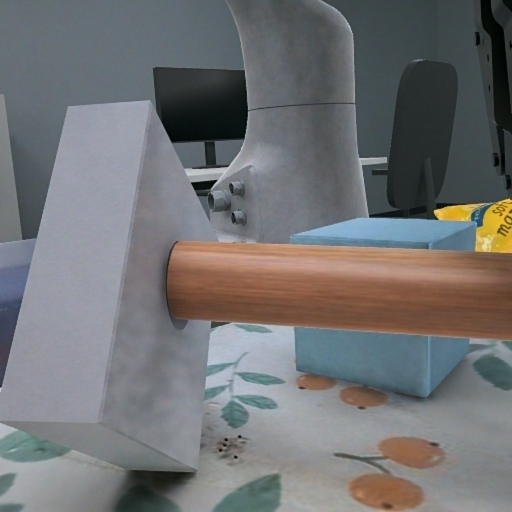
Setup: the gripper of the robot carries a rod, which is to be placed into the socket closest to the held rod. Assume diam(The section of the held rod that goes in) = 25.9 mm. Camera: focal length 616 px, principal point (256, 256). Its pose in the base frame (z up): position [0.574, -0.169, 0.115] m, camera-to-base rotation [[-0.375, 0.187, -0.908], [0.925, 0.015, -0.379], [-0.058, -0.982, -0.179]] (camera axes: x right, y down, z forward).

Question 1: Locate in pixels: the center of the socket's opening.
(180, 285)

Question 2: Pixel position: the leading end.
(178, 279)

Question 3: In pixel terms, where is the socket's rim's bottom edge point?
(180, 330)

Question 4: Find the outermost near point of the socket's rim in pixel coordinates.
(165, 285)

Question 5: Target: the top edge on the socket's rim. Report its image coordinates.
(179, 240)

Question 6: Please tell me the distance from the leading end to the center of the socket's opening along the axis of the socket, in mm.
1.1 mm

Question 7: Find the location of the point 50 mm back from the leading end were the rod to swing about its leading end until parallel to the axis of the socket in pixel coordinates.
(332, 276)

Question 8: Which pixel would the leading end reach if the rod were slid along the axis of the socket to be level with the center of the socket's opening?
(175, 279)

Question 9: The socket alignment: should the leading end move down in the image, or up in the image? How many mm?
Down, 1.9 mm

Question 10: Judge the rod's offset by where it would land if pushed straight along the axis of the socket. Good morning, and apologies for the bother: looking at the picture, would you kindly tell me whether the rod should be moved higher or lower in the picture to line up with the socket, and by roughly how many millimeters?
Lower, by 1.9 mm

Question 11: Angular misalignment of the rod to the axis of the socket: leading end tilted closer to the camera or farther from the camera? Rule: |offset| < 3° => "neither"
neither

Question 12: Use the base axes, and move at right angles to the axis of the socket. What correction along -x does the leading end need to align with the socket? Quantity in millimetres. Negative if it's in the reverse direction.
4.7

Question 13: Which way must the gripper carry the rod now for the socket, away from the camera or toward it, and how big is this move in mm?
Away from the camera, 5.4 mm.

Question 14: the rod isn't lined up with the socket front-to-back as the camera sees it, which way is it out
forward, toward the camera

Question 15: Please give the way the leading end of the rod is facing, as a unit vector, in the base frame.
[0.20, -0.98, 0.07]

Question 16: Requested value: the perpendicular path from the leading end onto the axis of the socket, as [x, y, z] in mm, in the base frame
[-4.7, -1.0, -3.1]

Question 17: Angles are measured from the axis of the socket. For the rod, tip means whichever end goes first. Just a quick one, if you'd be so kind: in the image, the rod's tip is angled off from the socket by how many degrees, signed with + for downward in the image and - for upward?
-4°

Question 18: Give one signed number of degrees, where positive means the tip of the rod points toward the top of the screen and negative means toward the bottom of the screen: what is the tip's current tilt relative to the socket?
4

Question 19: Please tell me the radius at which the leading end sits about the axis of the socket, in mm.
5.7 mm
